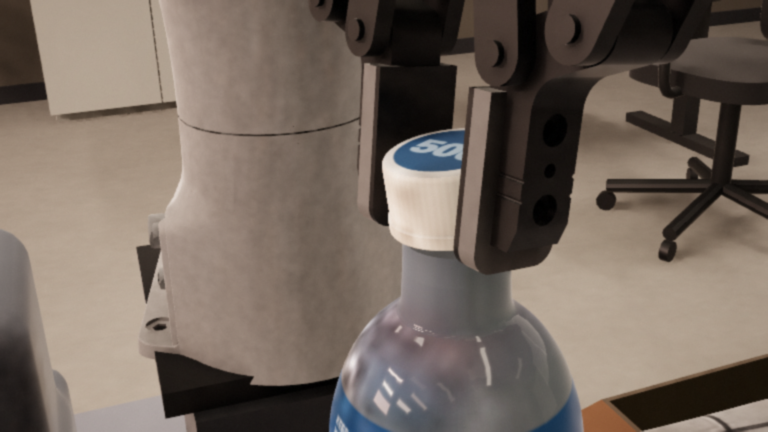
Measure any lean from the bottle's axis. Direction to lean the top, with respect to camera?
Away from the camera.
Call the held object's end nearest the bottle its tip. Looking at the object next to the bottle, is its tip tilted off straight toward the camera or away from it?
Its tip is tilted off away from the camera.
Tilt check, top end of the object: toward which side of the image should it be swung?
Right
